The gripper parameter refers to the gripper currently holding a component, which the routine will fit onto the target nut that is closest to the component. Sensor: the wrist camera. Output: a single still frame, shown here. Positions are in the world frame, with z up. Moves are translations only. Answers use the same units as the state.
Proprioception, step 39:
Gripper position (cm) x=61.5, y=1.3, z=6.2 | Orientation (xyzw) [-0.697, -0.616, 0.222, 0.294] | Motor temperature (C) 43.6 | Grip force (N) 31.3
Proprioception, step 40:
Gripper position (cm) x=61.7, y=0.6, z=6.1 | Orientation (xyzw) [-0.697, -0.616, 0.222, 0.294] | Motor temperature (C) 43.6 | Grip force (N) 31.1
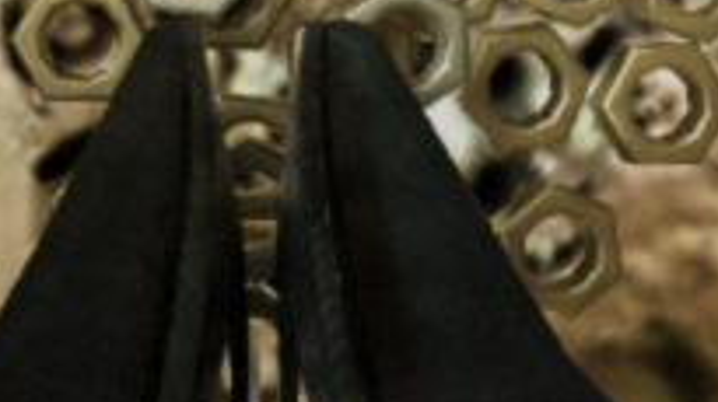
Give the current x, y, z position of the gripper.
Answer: x=61.7, y=0.6, z=6.1
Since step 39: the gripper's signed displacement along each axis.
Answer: x=0.2, y=-0.7, z=-0.1
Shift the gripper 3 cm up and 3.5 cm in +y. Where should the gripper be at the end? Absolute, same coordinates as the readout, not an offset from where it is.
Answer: x=61.7, y=4.1, z=9.1
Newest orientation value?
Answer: [-0.697, -0.616, 0.222, 0.294]
